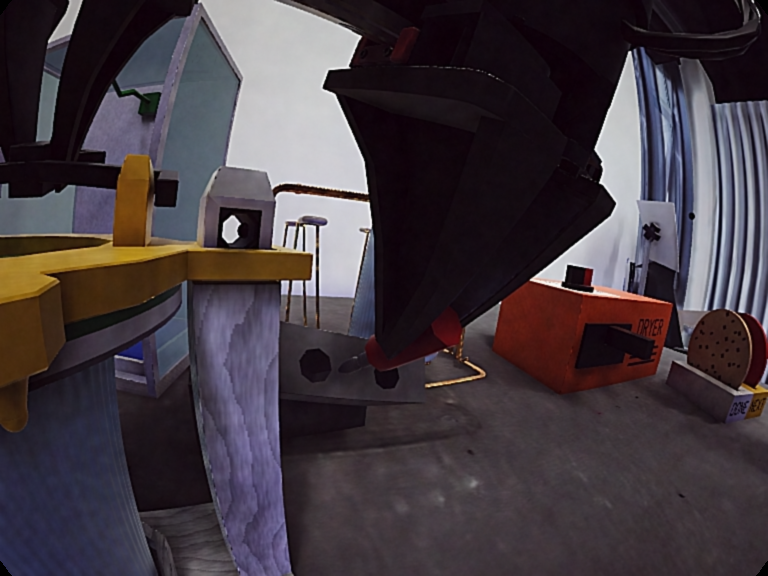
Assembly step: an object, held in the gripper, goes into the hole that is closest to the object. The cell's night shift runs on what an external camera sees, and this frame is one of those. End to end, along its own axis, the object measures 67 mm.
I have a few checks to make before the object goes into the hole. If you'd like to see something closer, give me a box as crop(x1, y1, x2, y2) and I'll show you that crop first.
crop(280, 300, 400, 420)
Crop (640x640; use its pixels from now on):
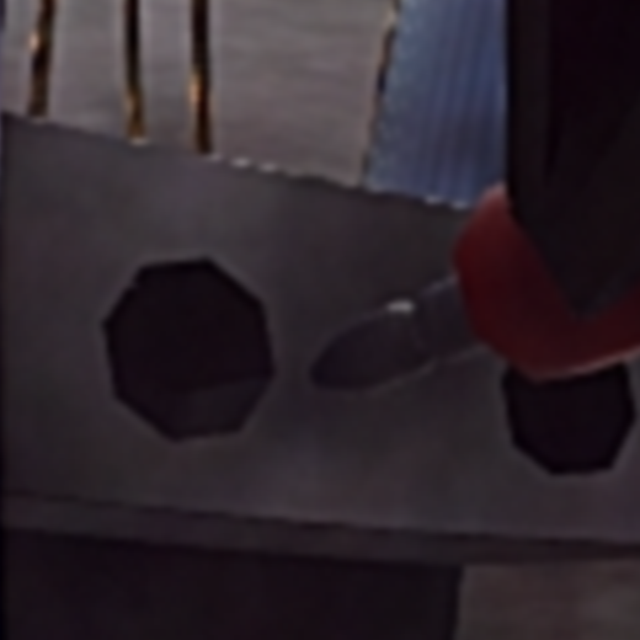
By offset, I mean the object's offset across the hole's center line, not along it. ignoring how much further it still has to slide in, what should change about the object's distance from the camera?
make it closer
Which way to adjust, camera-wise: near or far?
Near.
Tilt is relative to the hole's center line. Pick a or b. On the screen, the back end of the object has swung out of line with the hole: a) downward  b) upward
b
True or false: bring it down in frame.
False
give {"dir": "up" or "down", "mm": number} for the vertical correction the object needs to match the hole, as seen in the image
{"dir": "up", "mm": 4.6}
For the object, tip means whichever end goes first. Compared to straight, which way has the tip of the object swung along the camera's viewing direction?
Toward the camera
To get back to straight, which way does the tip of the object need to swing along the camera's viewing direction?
Away from the camera
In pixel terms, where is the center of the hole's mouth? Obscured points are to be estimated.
x=191, y=349
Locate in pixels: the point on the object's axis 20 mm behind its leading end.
x=446, y=322
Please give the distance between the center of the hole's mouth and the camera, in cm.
14.9 cm
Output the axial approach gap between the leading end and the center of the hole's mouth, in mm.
2.6
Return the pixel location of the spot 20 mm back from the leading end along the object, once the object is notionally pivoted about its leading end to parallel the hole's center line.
x=446, y=348
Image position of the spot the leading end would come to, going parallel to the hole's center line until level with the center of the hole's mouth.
x=308, y=377
